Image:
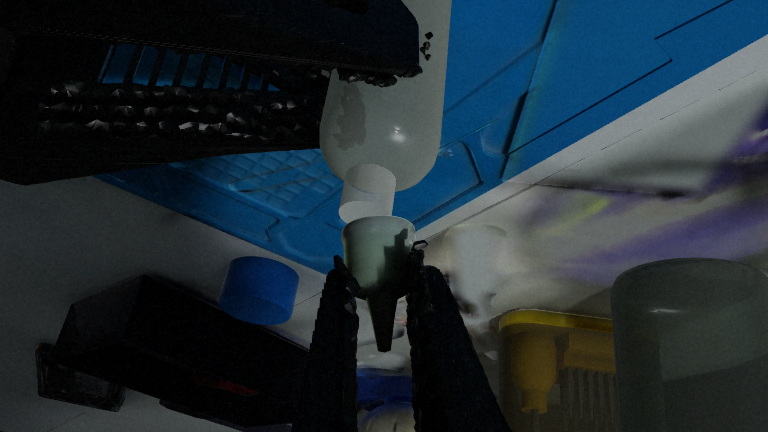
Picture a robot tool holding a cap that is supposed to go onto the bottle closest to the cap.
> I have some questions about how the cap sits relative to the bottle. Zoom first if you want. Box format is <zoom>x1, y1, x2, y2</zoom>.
<zoom>270, 170, 510, 410</zoom>
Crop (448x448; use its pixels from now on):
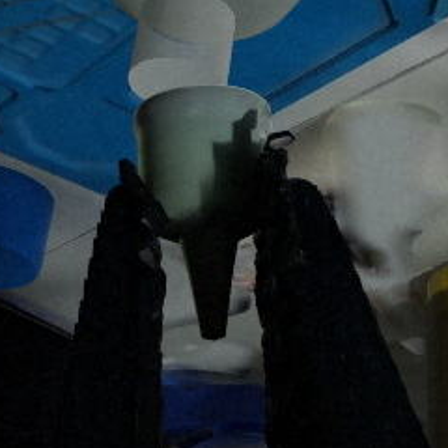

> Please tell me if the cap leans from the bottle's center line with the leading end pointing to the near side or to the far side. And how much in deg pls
near side, 5 deg

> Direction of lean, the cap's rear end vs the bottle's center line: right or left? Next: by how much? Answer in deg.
right, 10 deg

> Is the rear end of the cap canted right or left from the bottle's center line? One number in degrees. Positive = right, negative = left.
10

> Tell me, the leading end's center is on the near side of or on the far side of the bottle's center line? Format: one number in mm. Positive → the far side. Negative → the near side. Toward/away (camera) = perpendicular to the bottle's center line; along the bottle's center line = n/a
-0.9

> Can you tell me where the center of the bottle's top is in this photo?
[176, 85]

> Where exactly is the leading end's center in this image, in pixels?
[202, 115]

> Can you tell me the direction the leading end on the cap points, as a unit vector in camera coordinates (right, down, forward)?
[-0.06, -0.89, 0.45]

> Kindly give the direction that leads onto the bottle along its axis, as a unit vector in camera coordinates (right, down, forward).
[0.12, -0.84, 0.53]

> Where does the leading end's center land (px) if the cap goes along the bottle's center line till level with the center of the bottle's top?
[206, 85]

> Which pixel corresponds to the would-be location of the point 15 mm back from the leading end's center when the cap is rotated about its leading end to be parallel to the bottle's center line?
[184, 243]
